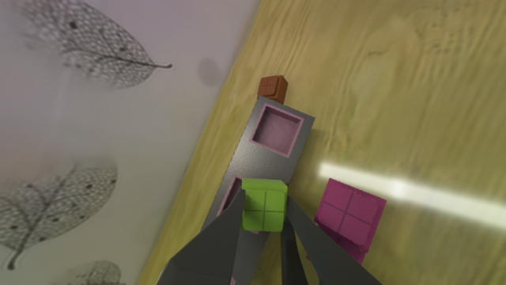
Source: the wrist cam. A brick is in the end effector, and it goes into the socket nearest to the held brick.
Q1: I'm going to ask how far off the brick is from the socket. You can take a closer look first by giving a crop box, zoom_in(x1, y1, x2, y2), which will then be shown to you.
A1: zoom_in(190, 130, 320, 260)
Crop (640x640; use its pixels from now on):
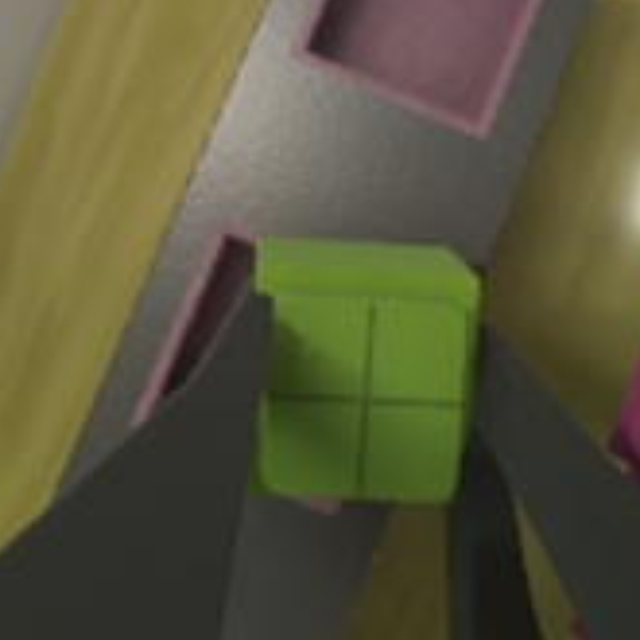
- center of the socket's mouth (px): (275,364)
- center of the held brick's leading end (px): (347,339)
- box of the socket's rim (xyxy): [146, 232, 404, 500]
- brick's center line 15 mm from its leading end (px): (358,374)
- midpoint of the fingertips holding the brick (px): (363,329)
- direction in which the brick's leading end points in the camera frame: [-0.05, 0.01, 1.00]
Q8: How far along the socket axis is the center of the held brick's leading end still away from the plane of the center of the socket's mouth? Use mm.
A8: Can't tell exactly when looking along the axis: roughly 2 to 18 mm. A side view would help.
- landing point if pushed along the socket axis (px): (345,323)
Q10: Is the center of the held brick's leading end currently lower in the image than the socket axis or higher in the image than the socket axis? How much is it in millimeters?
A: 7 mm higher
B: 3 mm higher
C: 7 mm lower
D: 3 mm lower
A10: A
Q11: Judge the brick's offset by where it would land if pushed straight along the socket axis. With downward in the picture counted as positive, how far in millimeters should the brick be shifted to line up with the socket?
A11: +7 mm
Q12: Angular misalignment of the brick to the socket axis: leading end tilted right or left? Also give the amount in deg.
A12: 3° left
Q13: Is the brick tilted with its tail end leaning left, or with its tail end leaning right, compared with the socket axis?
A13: right
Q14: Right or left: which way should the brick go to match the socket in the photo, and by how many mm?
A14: Left, 12 mm
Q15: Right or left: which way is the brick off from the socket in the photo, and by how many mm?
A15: Right, 12 mm
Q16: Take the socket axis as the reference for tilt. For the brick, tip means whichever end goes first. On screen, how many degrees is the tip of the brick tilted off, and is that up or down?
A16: 6°, up
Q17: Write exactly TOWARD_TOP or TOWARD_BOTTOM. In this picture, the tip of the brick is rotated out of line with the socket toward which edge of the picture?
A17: TOWARD_TOP
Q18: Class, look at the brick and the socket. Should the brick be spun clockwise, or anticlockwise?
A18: clockwise
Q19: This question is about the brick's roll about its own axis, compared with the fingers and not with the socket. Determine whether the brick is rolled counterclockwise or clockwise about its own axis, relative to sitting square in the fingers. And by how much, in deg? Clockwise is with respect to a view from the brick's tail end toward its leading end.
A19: 9° counterclockwise
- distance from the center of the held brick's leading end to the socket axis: 14 mm
